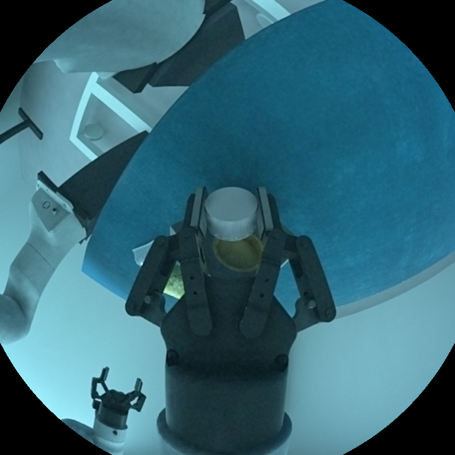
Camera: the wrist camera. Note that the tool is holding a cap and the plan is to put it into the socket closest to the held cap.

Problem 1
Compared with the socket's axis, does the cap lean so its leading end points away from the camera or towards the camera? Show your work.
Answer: Leading end at (231, 221)
20 mm back along its center line: (231, 203)
If it were straight, that would be at (237, 202)
The difference has a component of 2.0 px towards the camera
At about 0.78 px/mm, that's 2.0 / 0.78 = 2.6 mm
Its back end leans asin(2.6 / 20) = 7° that way, so its leading end points away from the camera
=> away
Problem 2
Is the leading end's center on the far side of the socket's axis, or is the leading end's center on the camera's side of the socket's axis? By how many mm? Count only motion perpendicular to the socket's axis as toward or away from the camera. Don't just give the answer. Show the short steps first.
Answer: Leading end at (231, 221), socket at (239, 248)
Gap along the axis ≈ 34.1 mm
Pushed straight in, it lands at (223, 246)
Its miss has a component of 4.1 px towards the camera
Scale that way ≈ 0.78 px/mm
Offset = 4.1 / 0.78 = 5.3 mm
=> camera's side, 5.3 mm
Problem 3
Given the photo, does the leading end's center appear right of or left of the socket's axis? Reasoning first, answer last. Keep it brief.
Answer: Leading end at (231, 221), socket at (239, 248)
Gap along the axis ≈ 34.1 mm
Pushed straight in, it lands at (223, 246)
Its miss has a component of 15.4 px left
Scale that way ≈ 1.02 px/mm
Offset = 15.4 / 1.02 = 15.1 mm
=> left
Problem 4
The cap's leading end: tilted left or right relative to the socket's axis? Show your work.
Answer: Leading end at (231, 221)
20 mm back along its center line: (231, 203)
If it were straight, that would be at (237, 202)
The difference has a component of 5.8 px left
At about 1.32 px/mm, that's 5.8 / 1.32 = 4.4 mm
Its back end leans asin(4.4 / 20) = 13° that way, so its leading end points right
=> right
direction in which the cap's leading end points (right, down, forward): [0.04, 0.66, 0.75]
